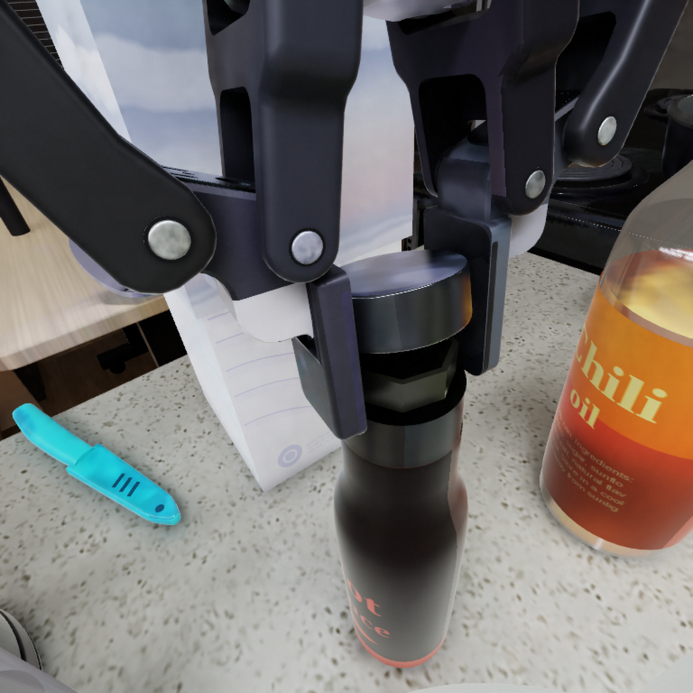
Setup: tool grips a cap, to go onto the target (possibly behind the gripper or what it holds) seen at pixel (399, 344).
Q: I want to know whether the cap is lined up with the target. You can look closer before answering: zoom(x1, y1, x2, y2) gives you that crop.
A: zoom(280, 210, 520, 450)
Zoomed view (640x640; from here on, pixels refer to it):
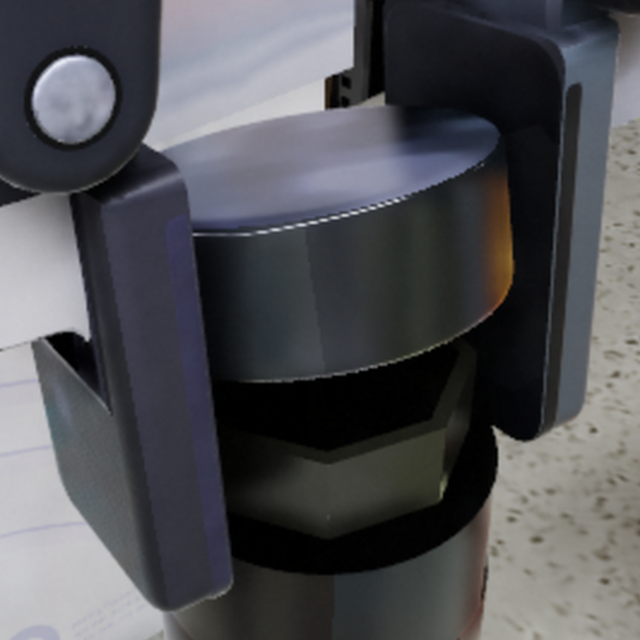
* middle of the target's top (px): (318, 357)
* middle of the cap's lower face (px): (313, 299)
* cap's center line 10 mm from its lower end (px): (297, 185)
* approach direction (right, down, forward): [0.08, 0.78, 0.62]
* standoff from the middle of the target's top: 7 mm
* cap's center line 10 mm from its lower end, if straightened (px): (313, 195)
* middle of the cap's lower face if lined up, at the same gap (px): (318, 297)
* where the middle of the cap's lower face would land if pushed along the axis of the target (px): (314, 360)

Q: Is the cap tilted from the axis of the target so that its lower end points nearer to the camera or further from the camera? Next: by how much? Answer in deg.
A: nearer, 13 deg

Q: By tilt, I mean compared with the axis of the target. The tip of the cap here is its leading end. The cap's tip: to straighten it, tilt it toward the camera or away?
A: Away, by 13°.

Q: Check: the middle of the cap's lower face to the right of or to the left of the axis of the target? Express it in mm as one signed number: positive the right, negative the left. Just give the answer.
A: 0
